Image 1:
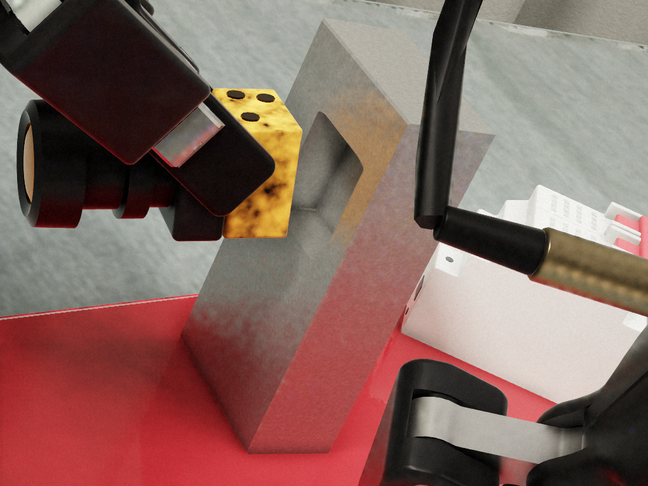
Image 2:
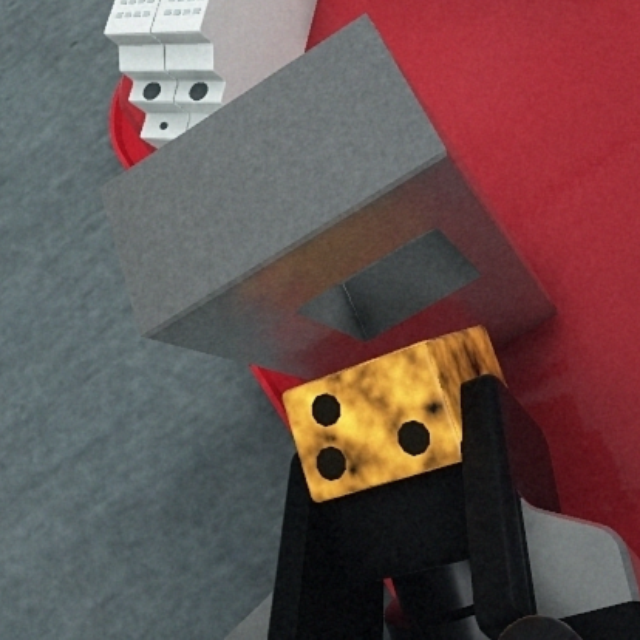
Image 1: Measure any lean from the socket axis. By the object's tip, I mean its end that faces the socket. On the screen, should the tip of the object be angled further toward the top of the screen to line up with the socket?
No

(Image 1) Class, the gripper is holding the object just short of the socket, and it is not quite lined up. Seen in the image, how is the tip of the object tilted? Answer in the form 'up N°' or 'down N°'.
up 6°

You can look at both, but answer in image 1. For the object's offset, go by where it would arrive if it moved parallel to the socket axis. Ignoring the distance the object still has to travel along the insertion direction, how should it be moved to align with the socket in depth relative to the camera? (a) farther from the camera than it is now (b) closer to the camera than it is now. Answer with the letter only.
b

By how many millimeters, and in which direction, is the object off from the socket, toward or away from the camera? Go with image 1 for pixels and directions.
3.1 mm away from the camera

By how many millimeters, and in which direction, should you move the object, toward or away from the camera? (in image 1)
3.1 mm toward the camera

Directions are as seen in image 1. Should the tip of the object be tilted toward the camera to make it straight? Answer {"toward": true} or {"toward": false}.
{"toward": false}

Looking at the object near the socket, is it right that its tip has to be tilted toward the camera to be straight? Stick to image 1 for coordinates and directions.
No

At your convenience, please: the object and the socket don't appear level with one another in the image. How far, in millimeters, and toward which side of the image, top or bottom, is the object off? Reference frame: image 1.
Toward the top, 5.7 mm

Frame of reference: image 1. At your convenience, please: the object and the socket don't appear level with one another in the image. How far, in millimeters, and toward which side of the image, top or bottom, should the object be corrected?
Toward the bottom, 5.7 mm

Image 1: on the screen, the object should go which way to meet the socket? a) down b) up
a
